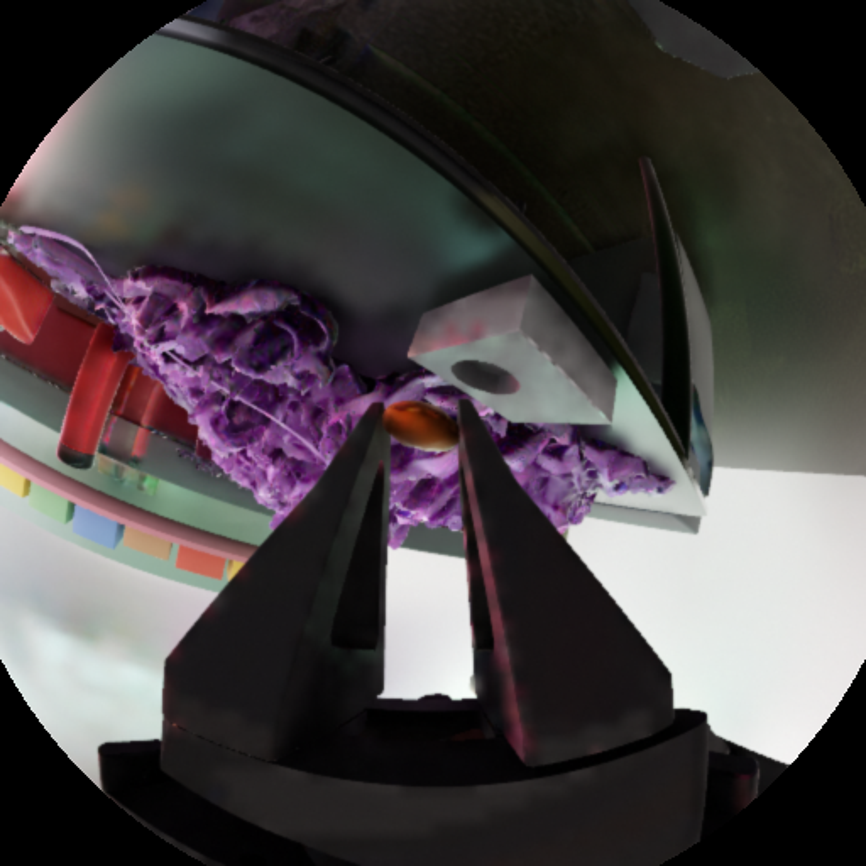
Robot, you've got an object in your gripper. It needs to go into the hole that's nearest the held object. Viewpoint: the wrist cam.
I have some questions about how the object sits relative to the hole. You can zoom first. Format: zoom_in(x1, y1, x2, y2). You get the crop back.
zoom_in(280, 210, 590, 520)
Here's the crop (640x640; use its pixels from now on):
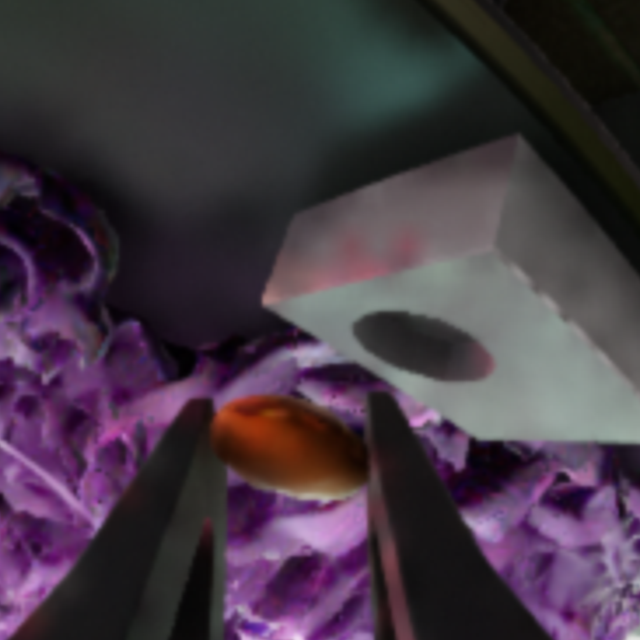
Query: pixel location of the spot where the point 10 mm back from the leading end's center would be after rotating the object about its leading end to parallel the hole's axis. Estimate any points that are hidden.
(281, 475)
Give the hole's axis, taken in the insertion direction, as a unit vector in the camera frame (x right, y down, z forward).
[0.29, -0.94, 0.19]
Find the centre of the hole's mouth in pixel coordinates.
(423, 349)
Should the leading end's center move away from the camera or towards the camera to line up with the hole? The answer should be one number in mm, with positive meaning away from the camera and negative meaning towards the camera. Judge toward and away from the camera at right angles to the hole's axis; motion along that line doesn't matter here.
+12.5
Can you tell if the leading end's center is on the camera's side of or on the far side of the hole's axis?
Camera's side
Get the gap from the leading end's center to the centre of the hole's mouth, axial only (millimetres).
16.9
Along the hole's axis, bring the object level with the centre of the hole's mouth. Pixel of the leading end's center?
(341, 289)
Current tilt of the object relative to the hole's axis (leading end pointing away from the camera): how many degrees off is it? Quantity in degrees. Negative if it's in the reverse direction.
+1
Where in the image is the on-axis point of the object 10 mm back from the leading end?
(283, 475)
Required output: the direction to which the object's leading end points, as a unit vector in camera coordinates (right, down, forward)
[0.26, -0.94, 0.22]
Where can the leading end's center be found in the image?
(304, 402)
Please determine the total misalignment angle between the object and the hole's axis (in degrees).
2
